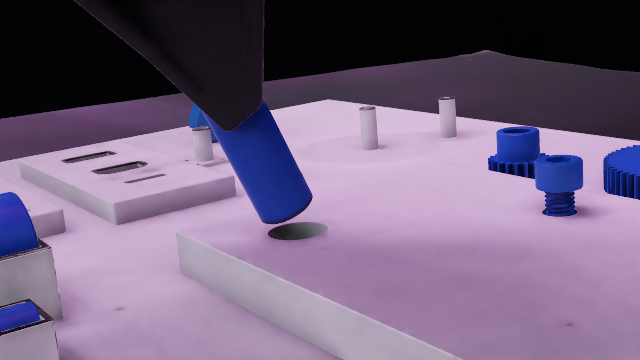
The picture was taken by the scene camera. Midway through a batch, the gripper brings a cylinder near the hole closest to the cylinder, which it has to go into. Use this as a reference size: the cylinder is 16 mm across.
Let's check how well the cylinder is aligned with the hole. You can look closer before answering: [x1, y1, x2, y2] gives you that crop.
[200, 60, 420, 280]
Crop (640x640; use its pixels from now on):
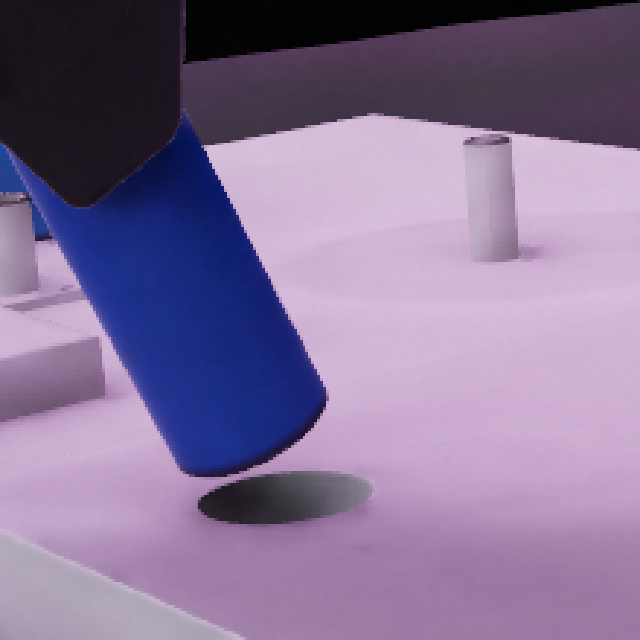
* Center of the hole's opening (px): [285, 494]
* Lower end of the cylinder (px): [254, 431]
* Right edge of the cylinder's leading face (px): [330, 398]
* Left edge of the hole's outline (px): [198, 503]
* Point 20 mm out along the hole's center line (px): [266, 294]
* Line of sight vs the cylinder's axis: 66°
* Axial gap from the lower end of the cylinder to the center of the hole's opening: 0.74 cm
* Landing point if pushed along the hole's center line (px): [261, 505]
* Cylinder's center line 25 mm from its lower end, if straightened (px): [228, 173]

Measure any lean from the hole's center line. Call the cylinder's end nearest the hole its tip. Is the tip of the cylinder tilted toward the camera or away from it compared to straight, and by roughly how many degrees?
Away from the camera, 10°

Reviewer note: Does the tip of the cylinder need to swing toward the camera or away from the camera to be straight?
The tip needs to swing 10° toward the camera.

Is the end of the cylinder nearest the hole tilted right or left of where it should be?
right

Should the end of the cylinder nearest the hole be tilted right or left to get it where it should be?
left

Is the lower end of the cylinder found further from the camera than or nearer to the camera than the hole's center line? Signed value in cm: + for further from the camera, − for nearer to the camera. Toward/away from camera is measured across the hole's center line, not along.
-0.29

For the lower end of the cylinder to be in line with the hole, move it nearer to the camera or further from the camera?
Further
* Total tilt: 23°
